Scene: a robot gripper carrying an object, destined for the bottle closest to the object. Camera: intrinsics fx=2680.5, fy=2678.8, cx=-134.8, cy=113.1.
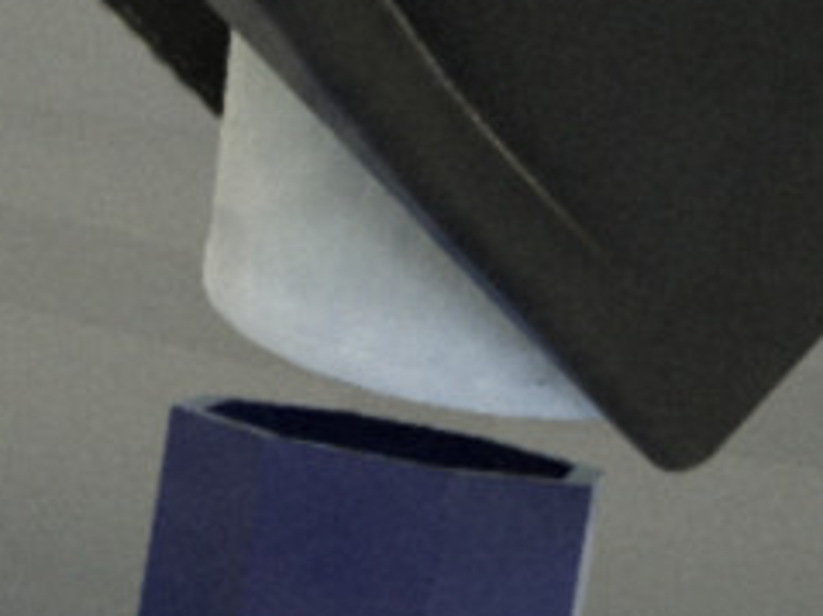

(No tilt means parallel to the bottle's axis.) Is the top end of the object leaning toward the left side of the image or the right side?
Left side
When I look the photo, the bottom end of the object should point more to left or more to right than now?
left
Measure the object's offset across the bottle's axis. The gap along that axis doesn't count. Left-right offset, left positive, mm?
-3.3 mm
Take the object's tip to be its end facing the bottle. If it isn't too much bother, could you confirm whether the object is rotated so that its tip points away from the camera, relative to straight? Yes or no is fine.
Yes
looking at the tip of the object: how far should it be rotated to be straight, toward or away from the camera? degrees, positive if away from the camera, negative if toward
-18°
